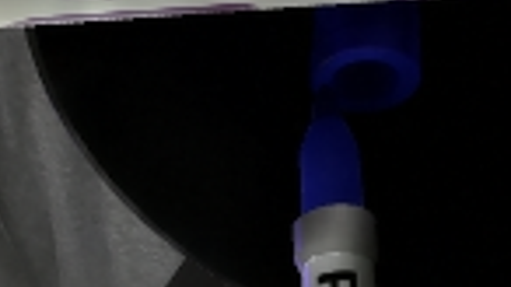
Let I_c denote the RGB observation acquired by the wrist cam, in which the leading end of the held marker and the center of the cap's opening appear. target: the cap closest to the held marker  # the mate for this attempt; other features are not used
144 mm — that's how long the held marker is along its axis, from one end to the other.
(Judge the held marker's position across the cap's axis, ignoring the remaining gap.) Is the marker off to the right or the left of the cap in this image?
The left
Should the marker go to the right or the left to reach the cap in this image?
The right
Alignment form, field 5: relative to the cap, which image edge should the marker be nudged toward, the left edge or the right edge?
Right edge
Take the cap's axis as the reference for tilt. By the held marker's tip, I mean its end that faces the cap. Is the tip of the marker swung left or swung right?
It's swung left.
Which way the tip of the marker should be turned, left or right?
It should be turned to the right.
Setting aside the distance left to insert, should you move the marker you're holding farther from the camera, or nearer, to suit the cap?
Farther
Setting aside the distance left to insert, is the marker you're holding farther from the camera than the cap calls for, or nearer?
Nearer
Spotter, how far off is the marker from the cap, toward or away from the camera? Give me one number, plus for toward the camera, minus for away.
+1.6 mm
